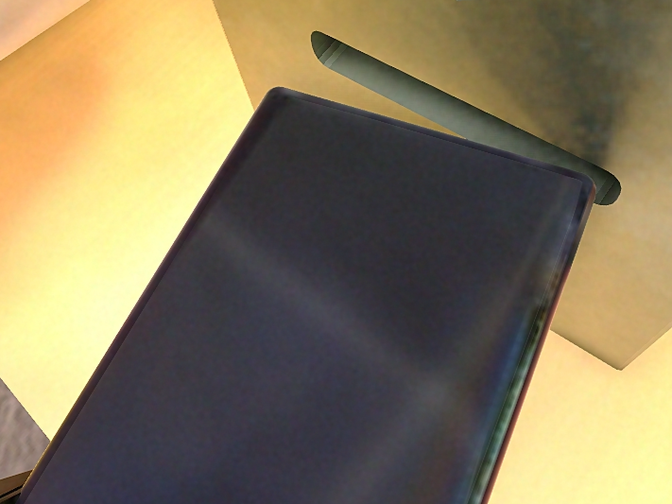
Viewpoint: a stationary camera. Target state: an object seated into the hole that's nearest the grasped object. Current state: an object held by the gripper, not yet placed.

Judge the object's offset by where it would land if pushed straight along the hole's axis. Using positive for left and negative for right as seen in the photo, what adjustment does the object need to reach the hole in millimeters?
-2 mm
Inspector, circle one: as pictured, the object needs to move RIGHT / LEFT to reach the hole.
Right
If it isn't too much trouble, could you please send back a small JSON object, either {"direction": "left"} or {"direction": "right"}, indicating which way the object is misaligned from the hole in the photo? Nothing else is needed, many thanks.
{"direction": "left"}
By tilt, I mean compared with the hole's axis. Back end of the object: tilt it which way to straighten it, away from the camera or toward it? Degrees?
Away from the camera, 6°
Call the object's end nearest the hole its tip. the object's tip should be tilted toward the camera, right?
yes
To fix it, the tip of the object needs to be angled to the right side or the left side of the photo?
It needs to be angled to the right side.
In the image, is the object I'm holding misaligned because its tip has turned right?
No
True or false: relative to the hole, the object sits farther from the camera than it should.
True
